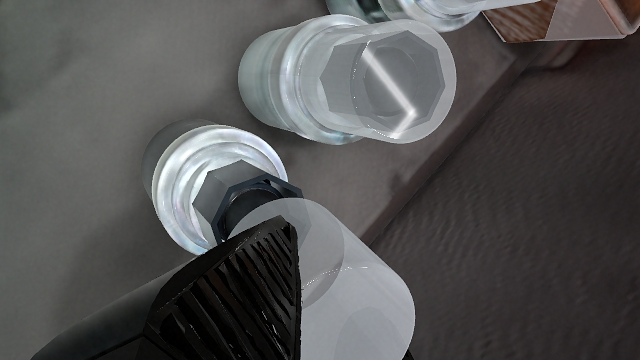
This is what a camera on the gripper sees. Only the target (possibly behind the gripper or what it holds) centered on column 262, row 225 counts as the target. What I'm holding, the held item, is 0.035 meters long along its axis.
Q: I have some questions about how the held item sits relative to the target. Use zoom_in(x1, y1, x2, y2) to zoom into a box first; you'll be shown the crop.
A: zoom_in(120, 120, 360, 360)
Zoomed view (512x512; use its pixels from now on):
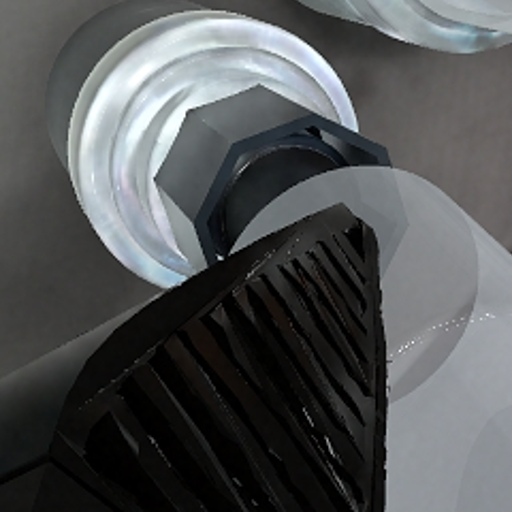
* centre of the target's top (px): [304, 224]
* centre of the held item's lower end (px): [352, 296]
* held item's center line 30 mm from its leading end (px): [455, 436]
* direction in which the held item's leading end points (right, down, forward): [-0.37, -0.31, 0.88]
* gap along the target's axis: 6.2 mm
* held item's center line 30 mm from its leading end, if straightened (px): [461, 393]
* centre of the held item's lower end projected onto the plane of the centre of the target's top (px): [334, 280]
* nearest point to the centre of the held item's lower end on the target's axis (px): [321, 237]
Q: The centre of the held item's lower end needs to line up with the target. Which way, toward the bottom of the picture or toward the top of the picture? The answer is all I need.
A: up
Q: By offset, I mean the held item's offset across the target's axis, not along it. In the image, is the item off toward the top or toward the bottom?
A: Bottom
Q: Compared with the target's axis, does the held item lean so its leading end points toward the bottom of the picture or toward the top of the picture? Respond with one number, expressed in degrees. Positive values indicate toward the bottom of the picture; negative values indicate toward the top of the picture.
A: -8
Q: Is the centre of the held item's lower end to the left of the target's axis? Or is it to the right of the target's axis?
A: right
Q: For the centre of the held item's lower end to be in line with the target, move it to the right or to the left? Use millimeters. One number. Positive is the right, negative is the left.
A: -3.5
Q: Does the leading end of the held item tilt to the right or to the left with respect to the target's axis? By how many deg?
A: right, 1°
